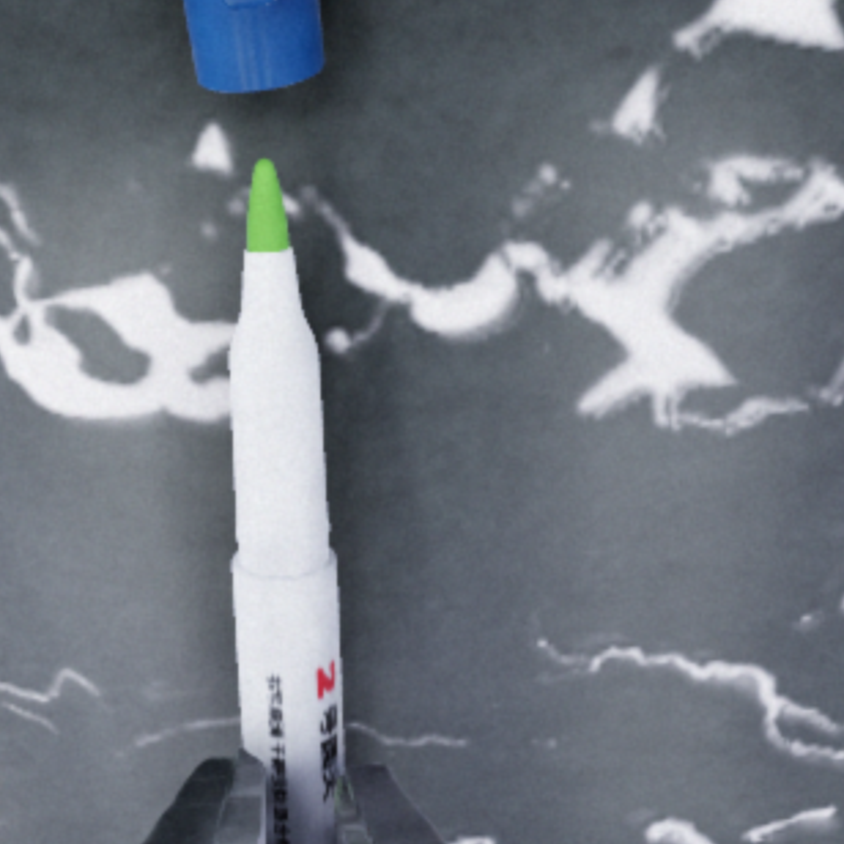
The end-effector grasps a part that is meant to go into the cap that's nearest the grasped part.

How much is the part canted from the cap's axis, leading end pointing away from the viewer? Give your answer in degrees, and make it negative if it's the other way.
10
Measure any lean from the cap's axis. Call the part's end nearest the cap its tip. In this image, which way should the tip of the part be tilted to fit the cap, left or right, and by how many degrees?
Left, 5 degrees
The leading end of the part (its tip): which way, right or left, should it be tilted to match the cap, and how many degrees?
Left, 5°
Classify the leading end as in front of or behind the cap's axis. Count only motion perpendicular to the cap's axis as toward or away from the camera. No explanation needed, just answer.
In front
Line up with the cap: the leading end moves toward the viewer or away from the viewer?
Away
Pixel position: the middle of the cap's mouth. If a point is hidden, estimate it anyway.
(261, 72)
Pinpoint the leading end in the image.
(263, 158)
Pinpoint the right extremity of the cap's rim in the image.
(316, 64)
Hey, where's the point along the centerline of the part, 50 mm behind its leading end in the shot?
(290, 678)
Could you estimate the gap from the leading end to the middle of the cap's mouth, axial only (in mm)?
6.2 mm
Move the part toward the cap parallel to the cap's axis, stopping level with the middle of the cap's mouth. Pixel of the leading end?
(253, 85)
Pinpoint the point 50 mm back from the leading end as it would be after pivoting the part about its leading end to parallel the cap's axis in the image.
(328, 624)
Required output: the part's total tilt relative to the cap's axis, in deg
11 degrees
